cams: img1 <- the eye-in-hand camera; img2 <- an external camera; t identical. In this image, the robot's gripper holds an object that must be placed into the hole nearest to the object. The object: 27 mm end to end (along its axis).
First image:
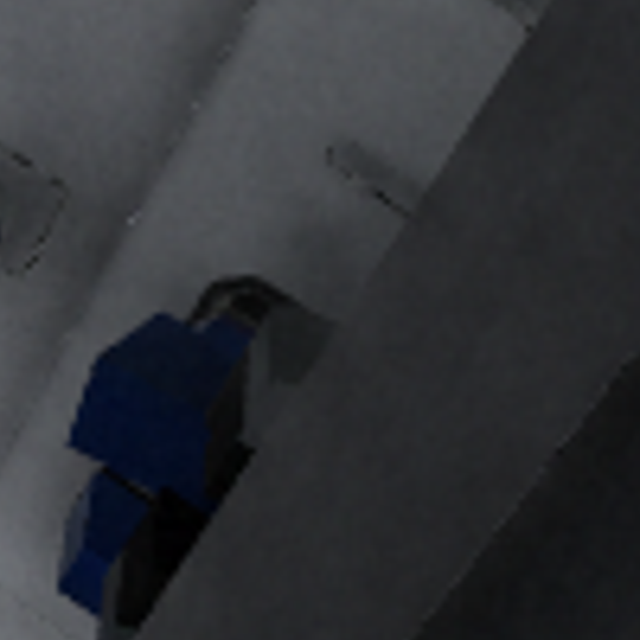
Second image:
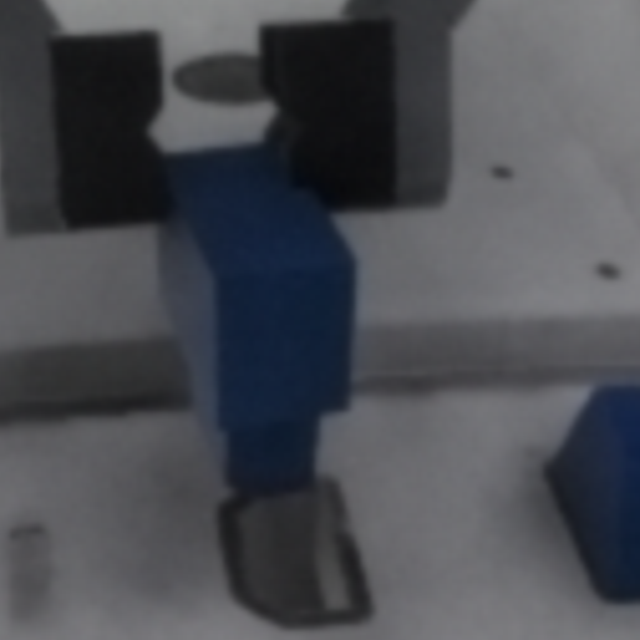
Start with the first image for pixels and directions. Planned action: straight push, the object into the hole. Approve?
Not yet. Swing the object's rear end 2° right, pivoting on its leading end. Shift the object 3.0 mm left and 3.7 mm down in the image. Then push it straight in.
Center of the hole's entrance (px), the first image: [274, 346]
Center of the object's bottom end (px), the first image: [257, 363]
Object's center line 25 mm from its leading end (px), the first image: [171, 443]
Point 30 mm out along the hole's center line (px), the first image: [188, 437]
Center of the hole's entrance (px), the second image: [289, 547]
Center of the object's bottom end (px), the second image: [246, 437]
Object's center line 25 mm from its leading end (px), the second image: [256, 224]
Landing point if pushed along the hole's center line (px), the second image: [244, 546]
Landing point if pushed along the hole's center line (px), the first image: [296, 322]

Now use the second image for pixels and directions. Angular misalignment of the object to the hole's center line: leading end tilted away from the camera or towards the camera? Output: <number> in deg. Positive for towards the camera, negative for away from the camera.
-2

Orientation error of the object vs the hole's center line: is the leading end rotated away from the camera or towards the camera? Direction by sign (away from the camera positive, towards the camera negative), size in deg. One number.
2
